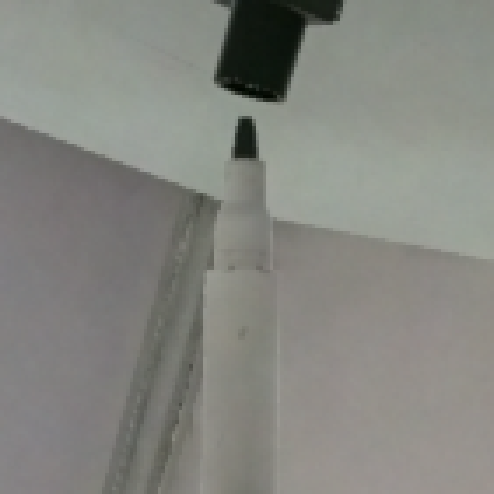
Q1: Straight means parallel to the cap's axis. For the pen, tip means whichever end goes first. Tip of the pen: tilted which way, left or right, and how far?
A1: 14° to the left
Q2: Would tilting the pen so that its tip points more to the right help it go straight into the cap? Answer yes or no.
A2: yes
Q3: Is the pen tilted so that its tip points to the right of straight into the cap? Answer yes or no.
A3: no
